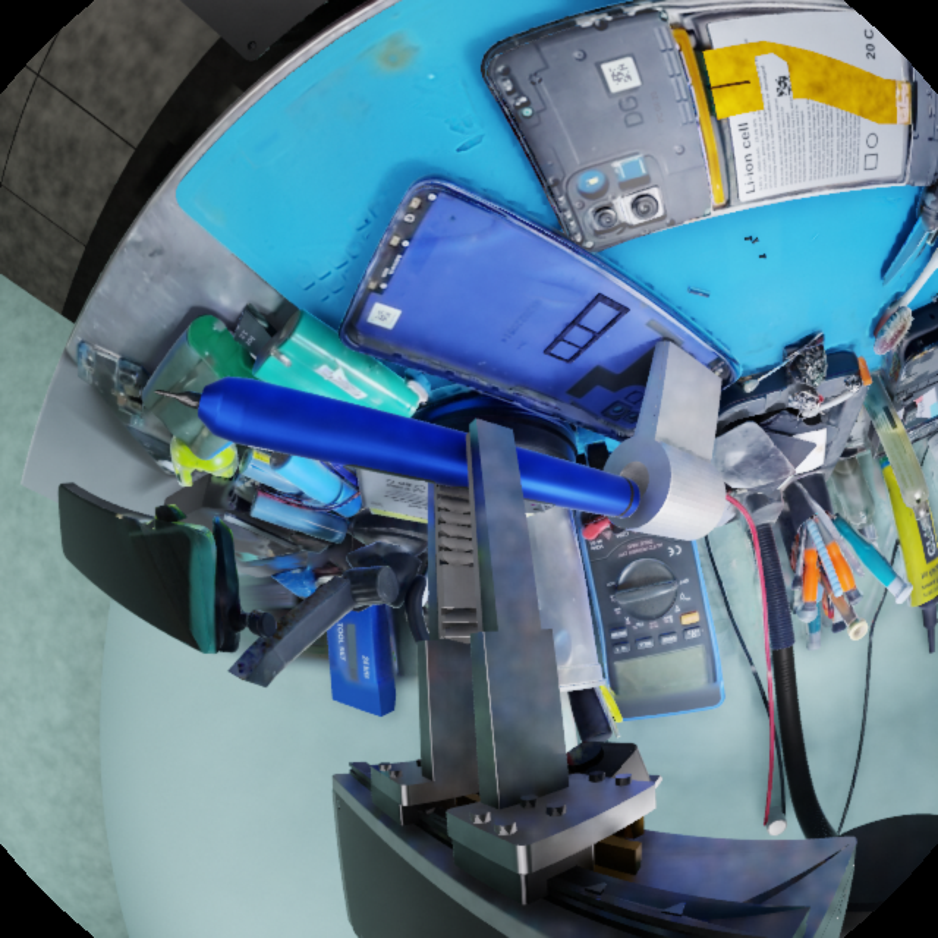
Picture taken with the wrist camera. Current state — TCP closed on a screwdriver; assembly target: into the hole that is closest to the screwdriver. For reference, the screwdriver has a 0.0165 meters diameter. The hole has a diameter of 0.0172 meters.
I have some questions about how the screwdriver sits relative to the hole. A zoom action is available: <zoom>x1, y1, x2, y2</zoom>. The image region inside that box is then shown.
<zoom>530, 360, 730, 560</zoom>
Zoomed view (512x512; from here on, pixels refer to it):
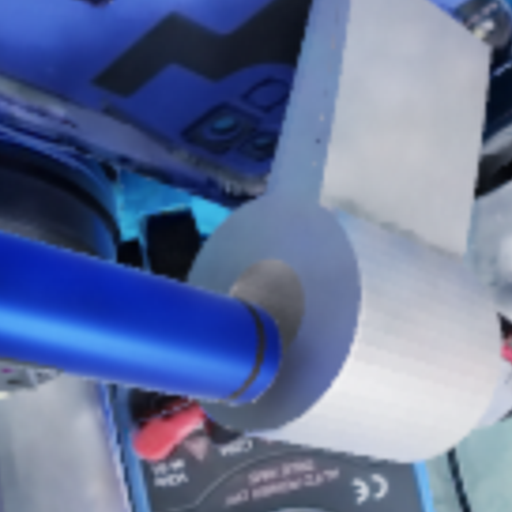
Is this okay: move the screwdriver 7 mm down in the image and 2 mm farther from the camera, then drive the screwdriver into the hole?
No. That move goes the wrong way. Tilt the screwdriver's tail end 4 degrees farther from the camera, pivoting on its leading end. Shift the screwdriver 7 mm up in the image and 2 mm farther from the camera. Then guide it straight in.
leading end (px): (246, 354)
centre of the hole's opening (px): (263, 311)
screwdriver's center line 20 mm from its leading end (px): (164, 335)
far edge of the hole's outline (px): (226, 301)
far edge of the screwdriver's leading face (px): (210, 343)
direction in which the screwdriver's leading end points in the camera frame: [0.85, 0.19, 0.49]
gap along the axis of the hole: 3 mm
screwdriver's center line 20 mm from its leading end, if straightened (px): (158, 332)
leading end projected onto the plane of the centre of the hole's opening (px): (259, 358)
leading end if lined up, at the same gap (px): (250, 307)
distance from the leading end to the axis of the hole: 8 mm
